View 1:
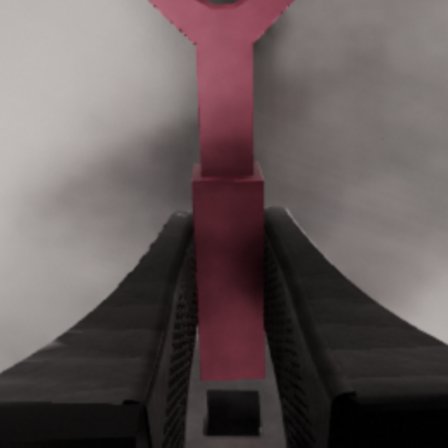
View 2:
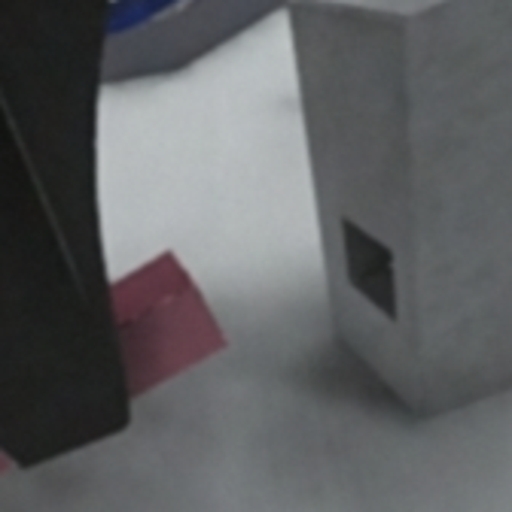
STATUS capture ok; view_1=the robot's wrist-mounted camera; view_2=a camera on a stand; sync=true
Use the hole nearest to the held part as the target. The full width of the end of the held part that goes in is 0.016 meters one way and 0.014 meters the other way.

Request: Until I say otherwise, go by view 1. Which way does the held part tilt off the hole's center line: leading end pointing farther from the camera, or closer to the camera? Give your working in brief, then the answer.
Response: Leading end at [231, 361]
50 mm back along its center line: [227, 179]
If it were straight, that would be at [227, 194]
The difference has a component of 18.8 px farther from the camera
At about 2.19 px/mm, that's 18.8 / 2.19 = 8.6 mm
Its back end leans asin(8.6 / 50) = 10° that way, so its leading end points closer to the camera
=> closer
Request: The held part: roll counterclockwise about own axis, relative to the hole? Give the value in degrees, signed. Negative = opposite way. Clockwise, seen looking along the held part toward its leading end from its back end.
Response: 3
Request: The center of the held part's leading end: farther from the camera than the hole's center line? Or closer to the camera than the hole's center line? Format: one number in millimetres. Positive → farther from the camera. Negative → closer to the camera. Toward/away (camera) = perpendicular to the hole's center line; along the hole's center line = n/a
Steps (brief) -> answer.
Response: View 1: leading end at [231, 361], hole at [232, 412]
View 2: leading end at [198, 295], hole at [368, 268]
Let g be the gap along the axis, d the offset away from view 1's camera, and s the offset to the right in view 1
s ≈ 0.3 mm
In view 1 it looks 11.5 mm out along the axis: 0.59 g + 0.81 d = 11.5
In view 2 it looks 26.2 mm out along the axis: 0.93 g + 0.2 d + 0.31 s = 26.2
Solving: g = 29.7 mm, d = -7.4 mm
=> -7.4
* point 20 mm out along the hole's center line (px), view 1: [230, 363]
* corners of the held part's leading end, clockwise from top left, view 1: [201, 344], [260, 342], [265, 379], [200, 382]
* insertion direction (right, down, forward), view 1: [0.03, 0.92, 0.40]
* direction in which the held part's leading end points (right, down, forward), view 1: [0.03, 0.97, 0.24]
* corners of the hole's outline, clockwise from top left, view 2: [340, 214], [392, 251], [397, 324], [348, 282]
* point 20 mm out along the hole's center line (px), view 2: [260, 311]
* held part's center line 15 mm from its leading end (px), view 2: [124, 339]
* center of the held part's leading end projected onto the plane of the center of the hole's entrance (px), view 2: [363, 229]
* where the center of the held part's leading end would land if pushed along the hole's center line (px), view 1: [233, 436]
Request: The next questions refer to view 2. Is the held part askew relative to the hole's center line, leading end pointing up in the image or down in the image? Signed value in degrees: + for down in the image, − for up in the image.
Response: -8
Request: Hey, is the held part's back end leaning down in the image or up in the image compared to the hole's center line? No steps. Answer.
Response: down
